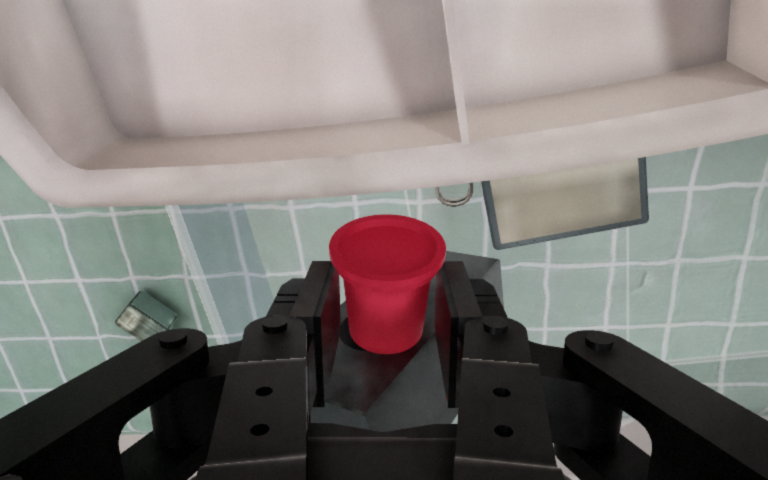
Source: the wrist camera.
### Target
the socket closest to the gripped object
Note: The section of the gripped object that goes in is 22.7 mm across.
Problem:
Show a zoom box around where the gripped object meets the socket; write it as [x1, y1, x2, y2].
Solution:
[250, 210, 510, 470]
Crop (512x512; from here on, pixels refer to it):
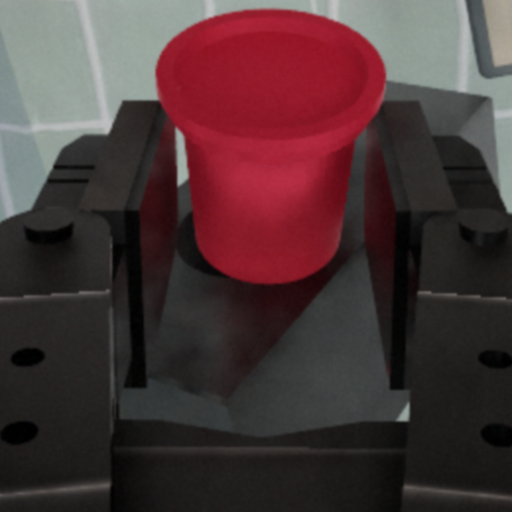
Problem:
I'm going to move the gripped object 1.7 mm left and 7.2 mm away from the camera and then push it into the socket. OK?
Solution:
Not yet. Swing the gripped object's tail end 9 degrees left and 9 degrees away from the camera, pivoting on its leading end. Then make that move, and push it straight in.
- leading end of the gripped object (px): (267,242)
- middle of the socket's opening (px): (253,227)
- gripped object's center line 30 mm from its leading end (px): (270,71)
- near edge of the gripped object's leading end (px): (276,291)
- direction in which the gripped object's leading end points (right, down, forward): [-0.01, 0.83, 0.56]
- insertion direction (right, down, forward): [0.16, 0.88, 0.44]
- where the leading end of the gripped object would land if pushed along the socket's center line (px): (269,253)
